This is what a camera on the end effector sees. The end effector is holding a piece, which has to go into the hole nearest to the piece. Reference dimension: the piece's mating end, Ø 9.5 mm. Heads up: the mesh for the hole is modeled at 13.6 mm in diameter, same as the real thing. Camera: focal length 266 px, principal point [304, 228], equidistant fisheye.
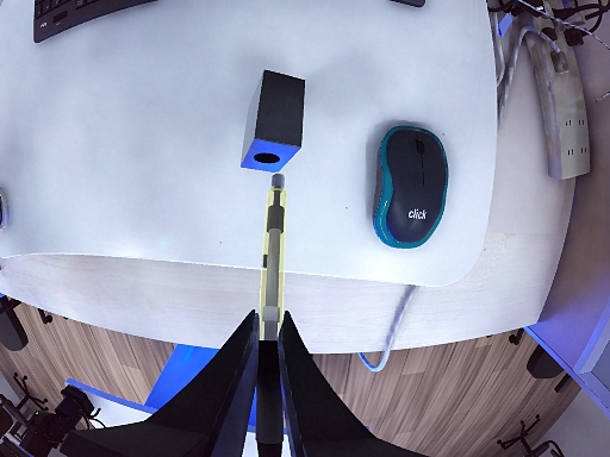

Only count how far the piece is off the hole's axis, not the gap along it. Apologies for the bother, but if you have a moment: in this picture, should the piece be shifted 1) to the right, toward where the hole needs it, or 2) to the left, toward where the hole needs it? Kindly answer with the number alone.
2
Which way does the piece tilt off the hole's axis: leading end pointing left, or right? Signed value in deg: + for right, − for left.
0
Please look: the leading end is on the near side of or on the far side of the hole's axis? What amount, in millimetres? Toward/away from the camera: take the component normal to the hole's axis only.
Near side, 1.0 mm
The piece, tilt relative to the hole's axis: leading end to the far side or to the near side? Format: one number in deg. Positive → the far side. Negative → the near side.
+18
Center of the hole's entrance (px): [266, 158]
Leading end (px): [278, 175]
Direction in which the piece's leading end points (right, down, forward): [0.00, -0.89, 0.45]
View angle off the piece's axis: 52 degrees
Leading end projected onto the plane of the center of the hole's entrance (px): [279, 158]
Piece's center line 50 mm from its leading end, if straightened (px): [272, 277]
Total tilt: 18 degrees
